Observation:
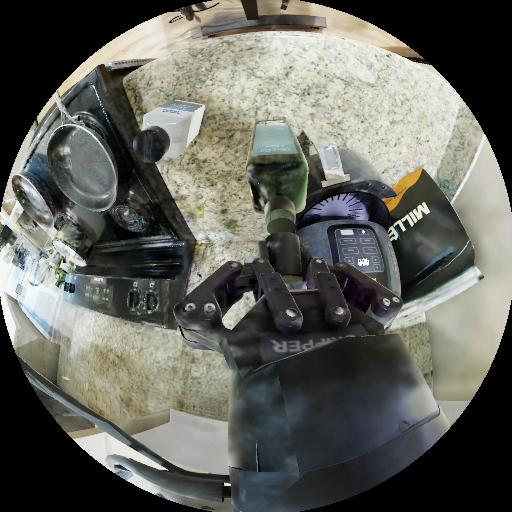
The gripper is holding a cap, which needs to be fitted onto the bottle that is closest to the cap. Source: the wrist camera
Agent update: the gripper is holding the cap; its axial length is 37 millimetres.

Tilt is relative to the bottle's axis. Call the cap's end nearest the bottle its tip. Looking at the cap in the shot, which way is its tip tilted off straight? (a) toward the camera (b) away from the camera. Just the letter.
a
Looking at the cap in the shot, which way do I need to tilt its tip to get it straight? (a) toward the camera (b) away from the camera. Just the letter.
b
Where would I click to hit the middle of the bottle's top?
(281,228)
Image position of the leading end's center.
(282,240)
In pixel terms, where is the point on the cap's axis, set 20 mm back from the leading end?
(283,260)
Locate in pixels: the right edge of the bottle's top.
(295,227)
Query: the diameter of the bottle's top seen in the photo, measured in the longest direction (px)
29
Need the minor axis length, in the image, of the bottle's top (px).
19
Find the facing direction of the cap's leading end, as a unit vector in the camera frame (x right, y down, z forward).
[0.00, -0.92, 0.38]
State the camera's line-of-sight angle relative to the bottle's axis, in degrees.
48
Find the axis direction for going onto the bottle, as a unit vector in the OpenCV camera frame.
[0.04, -0.84, 0.54]
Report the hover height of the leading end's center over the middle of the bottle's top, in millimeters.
13.3
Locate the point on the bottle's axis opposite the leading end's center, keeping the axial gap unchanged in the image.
(281,239)
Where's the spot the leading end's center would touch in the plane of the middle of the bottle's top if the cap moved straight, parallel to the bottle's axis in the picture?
(281,229)
